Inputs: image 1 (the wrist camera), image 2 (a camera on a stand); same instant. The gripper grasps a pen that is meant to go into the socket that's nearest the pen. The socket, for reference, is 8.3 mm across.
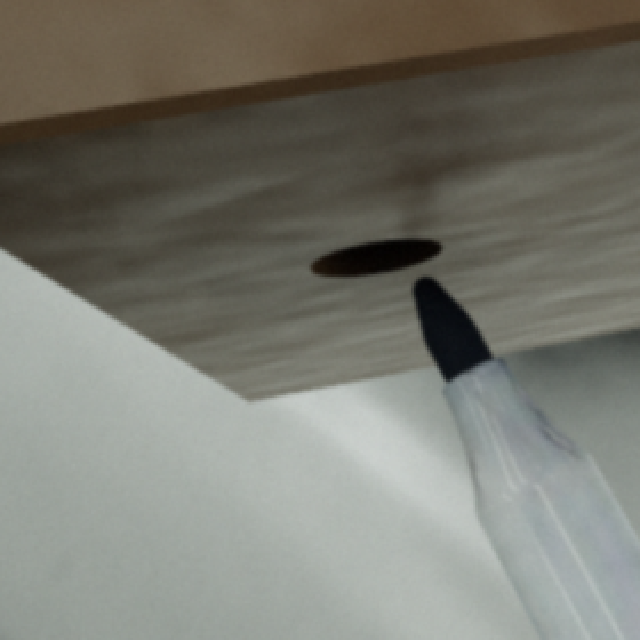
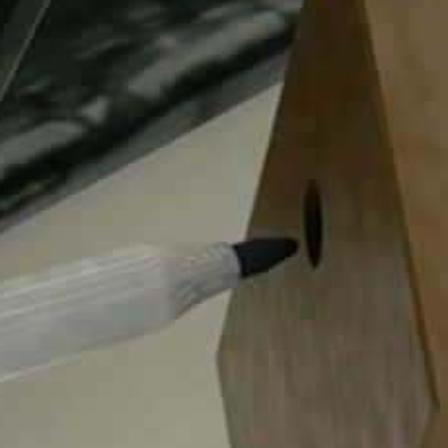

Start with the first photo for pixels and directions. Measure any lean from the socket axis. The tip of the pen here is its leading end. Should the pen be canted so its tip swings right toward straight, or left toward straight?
Right
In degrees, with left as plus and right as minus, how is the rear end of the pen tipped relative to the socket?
-17.0°
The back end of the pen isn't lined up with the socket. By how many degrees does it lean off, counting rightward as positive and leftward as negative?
+17.0°
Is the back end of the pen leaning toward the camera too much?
Yes
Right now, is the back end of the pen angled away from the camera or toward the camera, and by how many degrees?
Toward the camera, 2.6 degrees
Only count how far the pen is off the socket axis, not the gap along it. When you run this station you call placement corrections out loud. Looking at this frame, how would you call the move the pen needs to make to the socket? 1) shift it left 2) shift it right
1
